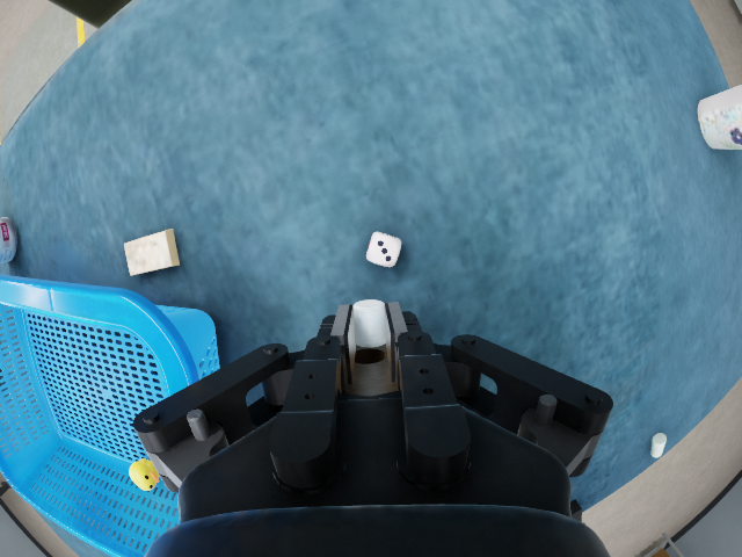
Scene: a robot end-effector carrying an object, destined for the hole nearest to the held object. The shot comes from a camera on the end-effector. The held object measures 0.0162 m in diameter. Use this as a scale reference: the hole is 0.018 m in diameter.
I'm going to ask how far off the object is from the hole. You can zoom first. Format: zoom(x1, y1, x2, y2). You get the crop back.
zoom(320, 300, 440, 420)
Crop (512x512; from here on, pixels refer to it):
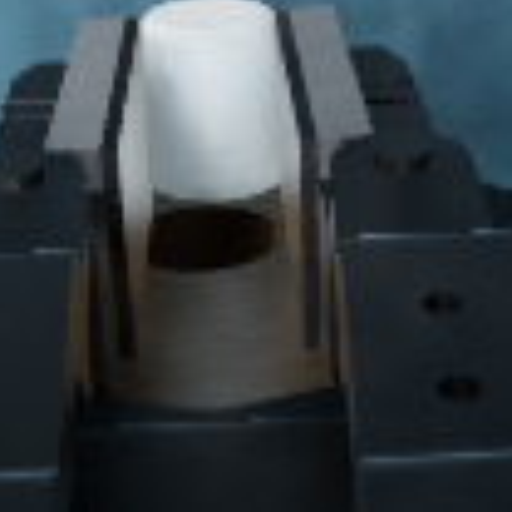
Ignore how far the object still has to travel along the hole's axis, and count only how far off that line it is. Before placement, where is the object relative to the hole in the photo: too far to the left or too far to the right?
It's too far to the right.
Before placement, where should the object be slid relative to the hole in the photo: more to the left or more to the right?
It should be slid more to the left.
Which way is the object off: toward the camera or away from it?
Toward the camera, 2.2 mm.
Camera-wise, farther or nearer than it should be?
Nearer
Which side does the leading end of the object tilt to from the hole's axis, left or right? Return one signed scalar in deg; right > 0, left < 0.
0
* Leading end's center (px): (215, 172)
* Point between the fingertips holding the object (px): (211, 119)
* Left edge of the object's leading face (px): (144, 175)
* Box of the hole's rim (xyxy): [125, 206, 279, 271]
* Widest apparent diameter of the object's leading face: 143 px
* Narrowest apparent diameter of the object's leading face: 56 px
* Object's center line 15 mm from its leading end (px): (209, 45)
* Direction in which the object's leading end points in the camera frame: [0.04, 0.98, 0.21]
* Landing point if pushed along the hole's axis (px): (219, 244)
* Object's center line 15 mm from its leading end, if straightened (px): (209, 45)
